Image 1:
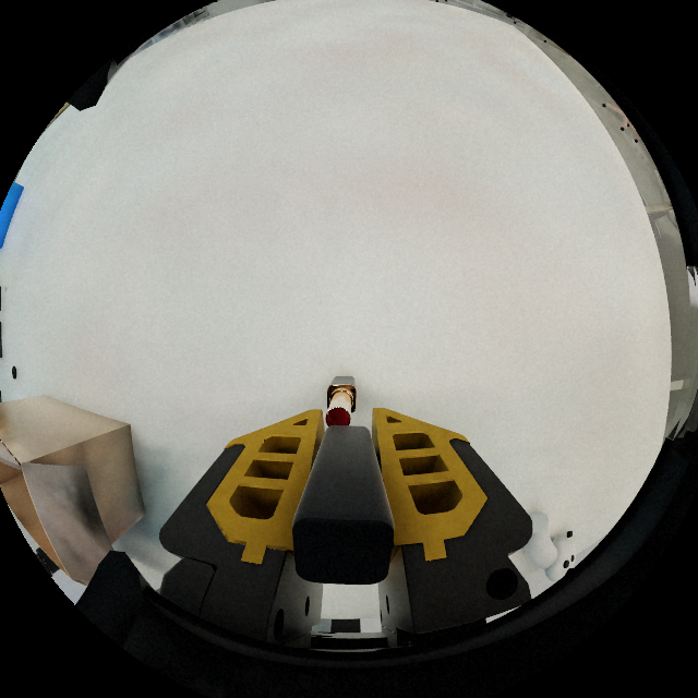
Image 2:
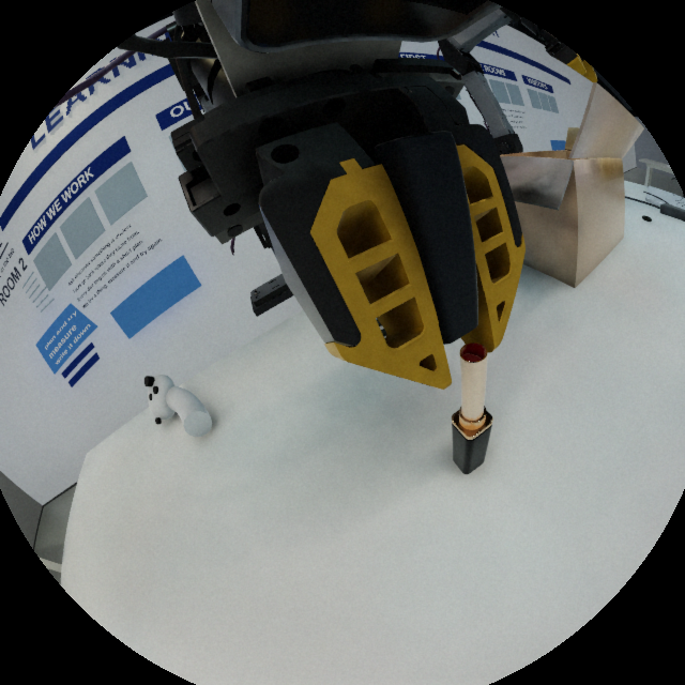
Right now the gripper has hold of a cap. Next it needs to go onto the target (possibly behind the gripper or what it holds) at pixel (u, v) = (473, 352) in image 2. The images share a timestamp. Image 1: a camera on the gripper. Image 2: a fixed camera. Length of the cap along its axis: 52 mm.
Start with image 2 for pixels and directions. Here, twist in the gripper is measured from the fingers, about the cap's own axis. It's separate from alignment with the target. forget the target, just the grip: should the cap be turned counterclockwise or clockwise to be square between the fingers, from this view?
counterclockwise
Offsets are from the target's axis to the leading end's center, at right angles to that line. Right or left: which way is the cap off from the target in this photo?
It's off to the left.
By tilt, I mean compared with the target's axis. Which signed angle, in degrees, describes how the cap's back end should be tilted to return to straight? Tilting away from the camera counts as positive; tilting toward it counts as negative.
+2°
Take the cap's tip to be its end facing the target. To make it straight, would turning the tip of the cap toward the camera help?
Yes
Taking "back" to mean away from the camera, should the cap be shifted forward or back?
forward
